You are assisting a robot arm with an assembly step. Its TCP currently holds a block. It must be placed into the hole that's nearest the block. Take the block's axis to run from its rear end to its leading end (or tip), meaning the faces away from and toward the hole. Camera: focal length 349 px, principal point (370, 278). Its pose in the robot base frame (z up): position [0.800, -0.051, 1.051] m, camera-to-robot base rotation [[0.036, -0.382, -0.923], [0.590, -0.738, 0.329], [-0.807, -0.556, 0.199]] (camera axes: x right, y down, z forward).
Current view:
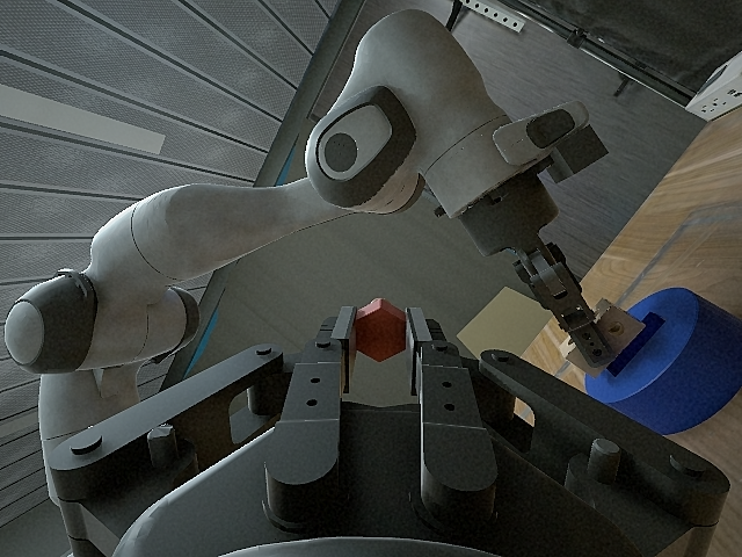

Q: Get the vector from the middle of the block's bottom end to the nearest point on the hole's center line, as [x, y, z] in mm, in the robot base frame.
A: [0.7, 12.5, 0.0]
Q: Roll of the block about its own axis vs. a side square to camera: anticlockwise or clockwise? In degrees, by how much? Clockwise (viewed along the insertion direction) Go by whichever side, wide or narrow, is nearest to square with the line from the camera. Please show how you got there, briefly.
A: Across its leading end, its midline runs from (591, 372) to (640, 320)
Square to the camera, that would run from (592, 373) to (638, 319)
So it's rolled about 8° clockwise
Final answer: clockwise, 8 degrees
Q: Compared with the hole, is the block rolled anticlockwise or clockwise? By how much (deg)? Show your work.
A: Across its leading end, its midline runs from (591, 372) to (640, 320)
Matched to the hole, that would run from (592, 373) to (638, 319)
So it's rolled about 5° clockwise
Final answer: clockwise, 5 degrees
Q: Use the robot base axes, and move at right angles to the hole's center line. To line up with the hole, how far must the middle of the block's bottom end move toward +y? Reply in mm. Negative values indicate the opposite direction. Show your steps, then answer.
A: Move toward the bottom of the picture ≈ -11.0 mm, along [-0.53, -0.85, 0.00]
Move away from the viewer ≈ 6.1 mm, along [-0.85, 0.53, 0.00]
y: -11.0 × -0.85 + 6.1 × 0.53 = 12.6 mm
Final answer: 12.6
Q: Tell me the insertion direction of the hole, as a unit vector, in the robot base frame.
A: [0.00, 0.00, -1.00]
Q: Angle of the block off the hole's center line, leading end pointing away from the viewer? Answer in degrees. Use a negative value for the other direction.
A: 0
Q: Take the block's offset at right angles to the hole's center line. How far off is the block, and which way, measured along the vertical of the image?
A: 11.0 mm toward the bottom
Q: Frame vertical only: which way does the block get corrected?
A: Toward the top
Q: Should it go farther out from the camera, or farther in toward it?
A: Farther out from the camera, 6.1 mm.
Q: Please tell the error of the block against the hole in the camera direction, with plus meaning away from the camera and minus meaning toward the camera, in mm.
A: -6.1 mm
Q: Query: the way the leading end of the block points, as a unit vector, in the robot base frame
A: [0.00, 0.00, -1.00]
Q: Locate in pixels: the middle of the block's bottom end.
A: (614, 347)
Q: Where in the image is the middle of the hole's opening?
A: (633, 343)
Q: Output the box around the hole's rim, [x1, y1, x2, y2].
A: [602, 311, 667, 377]
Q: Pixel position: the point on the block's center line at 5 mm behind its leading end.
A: (609, 343)
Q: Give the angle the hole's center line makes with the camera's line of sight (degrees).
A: 66 degrees
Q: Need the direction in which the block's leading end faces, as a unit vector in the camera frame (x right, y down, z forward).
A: [0.81, 0.56, -0.20]
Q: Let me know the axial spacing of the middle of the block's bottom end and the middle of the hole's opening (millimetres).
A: 11.7 mm
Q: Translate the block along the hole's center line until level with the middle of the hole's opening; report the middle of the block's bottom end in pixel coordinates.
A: (627, 355)
